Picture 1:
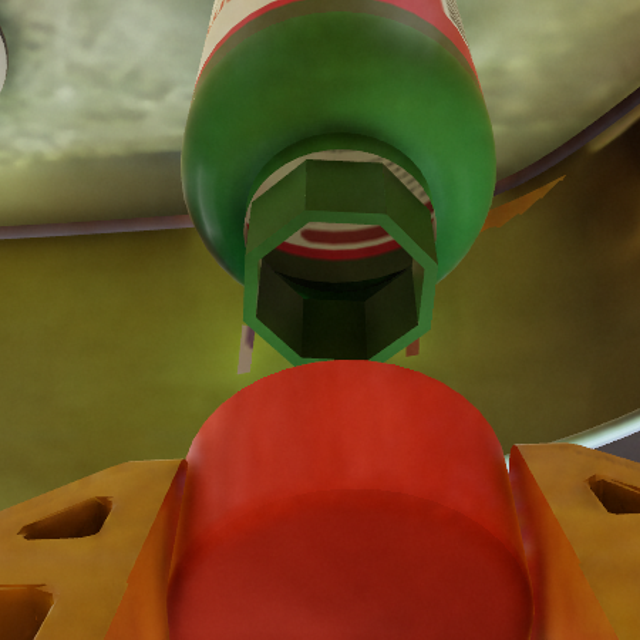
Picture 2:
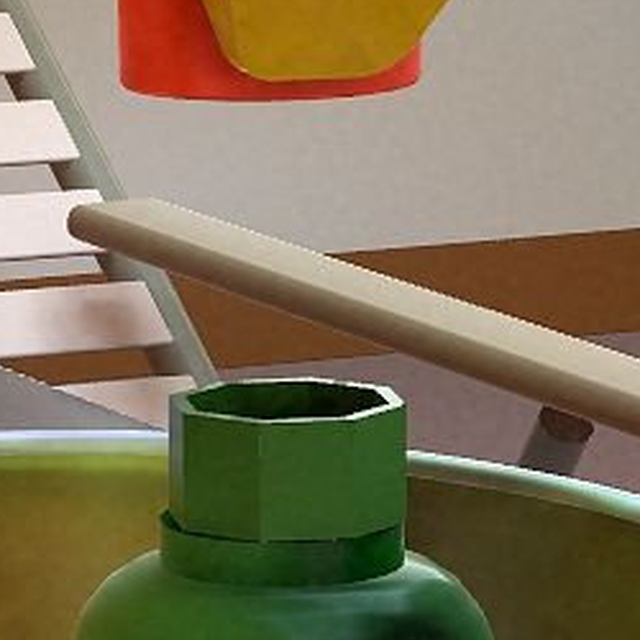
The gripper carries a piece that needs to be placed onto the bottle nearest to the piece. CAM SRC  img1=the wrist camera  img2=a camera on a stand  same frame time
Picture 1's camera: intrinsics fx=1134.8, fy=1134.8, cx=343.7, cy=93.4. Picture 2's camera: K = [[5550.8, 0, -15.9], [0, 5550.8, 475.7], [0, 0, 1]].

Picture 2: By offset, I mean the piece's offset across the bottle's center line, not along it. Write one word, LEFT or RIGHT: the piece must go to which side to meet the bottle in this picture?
RIGHT
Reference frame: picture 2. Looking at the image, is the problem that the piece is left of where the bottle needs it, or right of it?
It's left of it.
